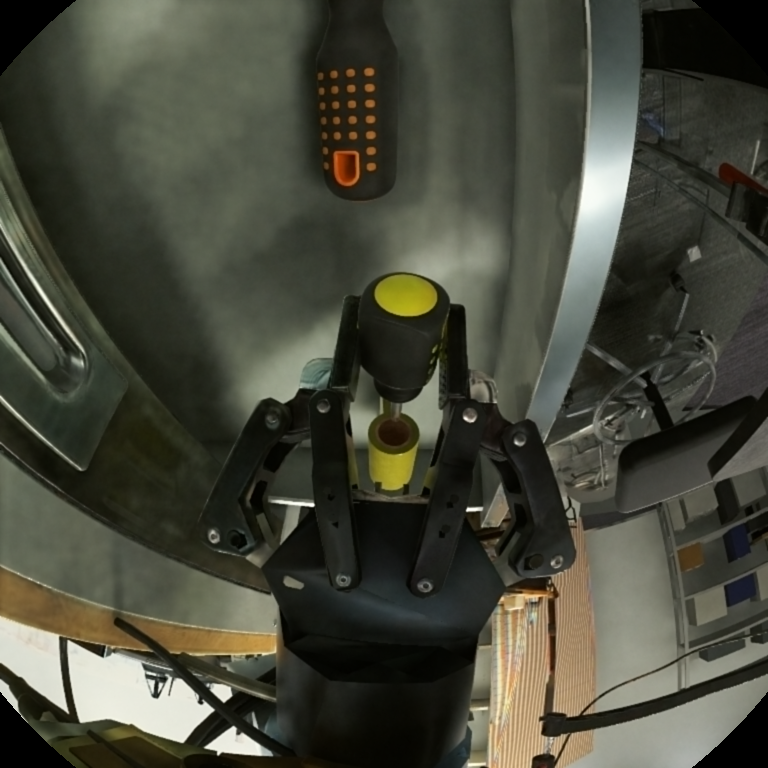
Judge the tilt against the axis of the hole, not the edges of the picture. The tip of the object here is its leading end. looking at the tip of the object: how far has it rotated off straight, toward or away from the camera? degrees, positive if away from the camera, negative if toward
+8°
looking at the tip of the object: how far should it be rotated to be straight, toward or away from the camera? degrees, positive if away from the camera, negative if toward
-8°
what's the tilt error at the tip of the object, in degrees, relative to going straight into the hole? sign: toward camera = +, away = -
-8°
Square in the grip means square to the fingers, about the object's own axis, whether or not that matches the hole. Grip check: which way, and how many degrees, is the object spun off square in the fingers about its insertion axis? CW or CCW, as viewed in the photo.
CW 5°
